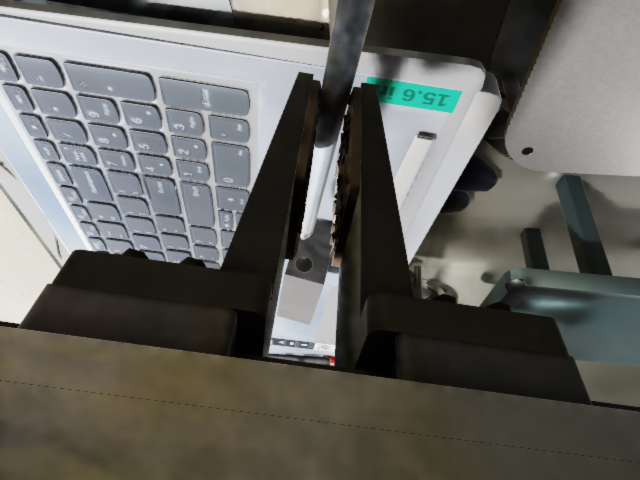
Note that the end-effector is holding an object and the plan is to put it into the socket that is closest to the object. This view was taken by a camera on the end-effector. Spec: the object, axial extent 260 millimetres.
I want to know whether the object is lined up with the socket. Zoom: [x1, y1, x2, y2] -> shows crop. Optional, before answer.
[240, 200, 340, 300]
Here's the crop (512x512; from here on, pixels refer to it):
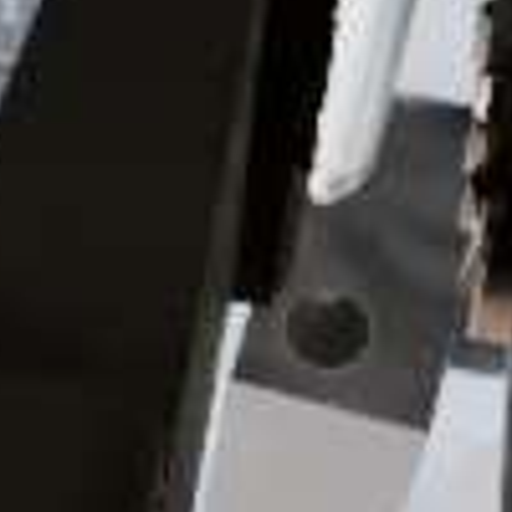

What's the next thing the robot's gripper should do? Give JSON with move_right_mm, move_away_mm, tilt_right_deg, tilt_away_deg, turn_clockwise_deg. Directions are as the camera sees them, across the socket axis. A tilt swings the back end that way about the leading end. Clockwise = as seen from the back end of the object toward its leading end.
{"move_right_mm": 3.4, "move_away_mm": -3.0, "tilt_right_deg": 0, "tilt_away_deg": 11, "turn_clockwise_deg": 0}
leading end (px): [323, 192]
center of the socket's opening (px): [327, 329]
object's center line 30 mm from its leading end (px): [356, 48]
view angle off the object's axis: 24°
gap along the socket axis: 19.1 mm
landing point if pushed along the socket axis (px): [300, 296]
